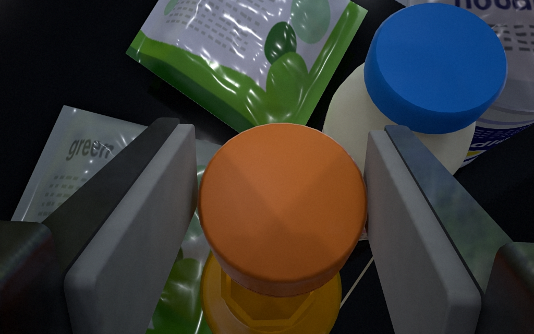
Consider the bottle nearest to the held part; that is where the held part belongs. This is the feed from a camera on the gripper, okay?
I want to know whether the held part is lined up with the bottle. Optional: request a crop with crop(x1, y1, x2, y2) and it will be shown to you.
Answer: crop(150, 74, 410, 334)
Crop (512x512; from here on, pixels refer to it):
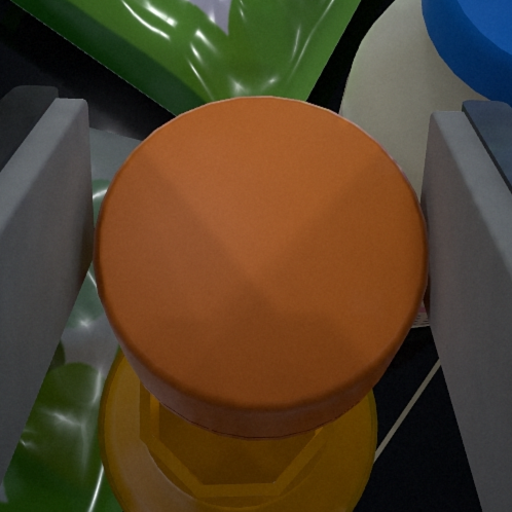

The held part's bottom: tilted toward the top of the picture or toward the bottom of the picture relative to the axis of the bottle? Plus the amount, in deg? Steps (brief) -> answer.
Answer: Bottom at (258, 292)
10 mm back along its center line: (259, 264)
If it were straight, that would be at (259, 270)
The difference has a component of 6.3 px toward the top of the picture
At about 9.55 px/mm, that's 6.3 / 9.55 = 0.7 mm
Its back end leans asin(0.7 / 10) = 4° that way, so its bottom points toward the bottom of the picture
Answer: down, 4°

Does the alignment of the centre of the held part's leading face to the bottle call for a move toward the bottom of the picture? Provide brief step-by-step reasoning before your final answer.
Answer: Bottom at (258, 292), bottle at (235, 394)
Gap along the axis ≈ 20.4 mm
Pushed straight on, it lands at (255, 326)
Its miss has a component of 67.4 px toward the top of the picture
Scale that way ≈ 7.61 px/mm
Offset = 67.4 / 7.61 = 8.9 mm
Answer: yes

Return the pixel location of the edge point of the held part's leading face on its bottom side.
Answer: (259, 441)

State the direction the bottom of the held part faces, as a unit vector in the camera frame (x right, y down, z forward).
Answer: [0.02, 0.40, 0.92]

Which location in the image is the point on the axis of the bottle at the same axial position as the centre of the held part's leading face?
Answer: (233, 372)

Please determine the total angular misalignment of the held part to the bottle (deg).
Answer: 4°
